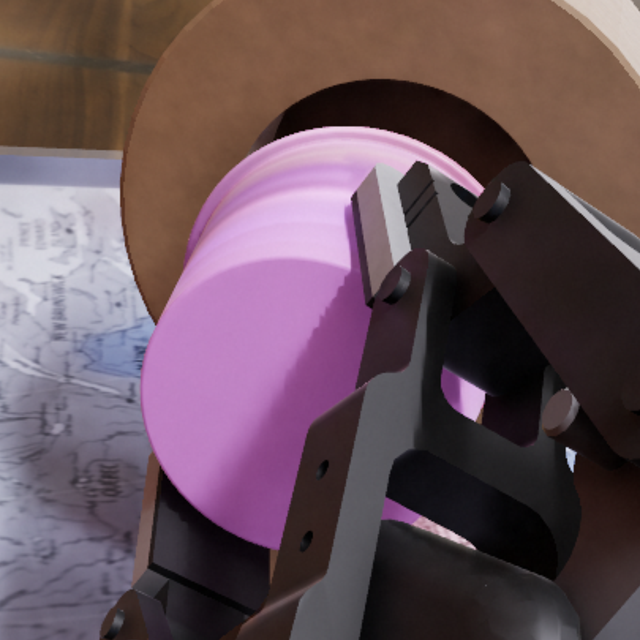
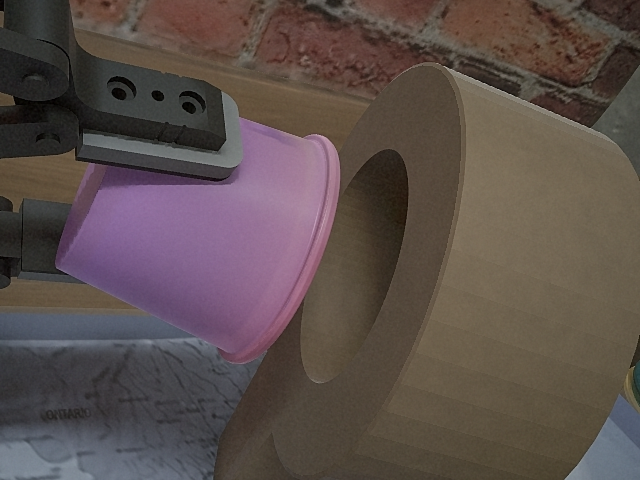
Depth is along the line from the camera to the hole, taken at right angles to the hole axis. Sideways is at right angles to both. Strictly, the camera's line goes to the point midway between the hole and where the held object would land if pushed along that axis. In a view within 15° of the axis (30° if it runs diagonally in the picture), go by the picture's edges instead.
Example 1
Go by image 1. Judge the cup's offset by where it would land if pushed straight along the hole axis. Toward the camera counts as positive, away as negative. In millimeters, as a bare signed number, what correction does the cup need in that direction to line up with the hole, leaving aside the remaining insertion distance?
4.5
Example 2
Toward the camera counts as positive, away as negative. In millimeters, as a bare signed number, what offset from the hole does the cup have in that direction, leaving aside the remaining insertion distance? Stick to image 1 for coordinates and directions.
-4.5
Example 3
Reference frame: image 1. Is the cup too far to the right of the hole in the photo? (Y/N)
N
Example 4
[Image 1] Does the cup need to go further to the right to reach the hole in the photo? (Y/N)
Y
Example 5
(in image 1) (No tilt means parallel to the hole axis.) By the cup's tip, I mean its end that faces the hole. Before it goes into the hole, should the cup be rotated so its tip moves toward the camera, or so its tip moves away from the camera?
It should be rotated so its tip moves toward the camera.
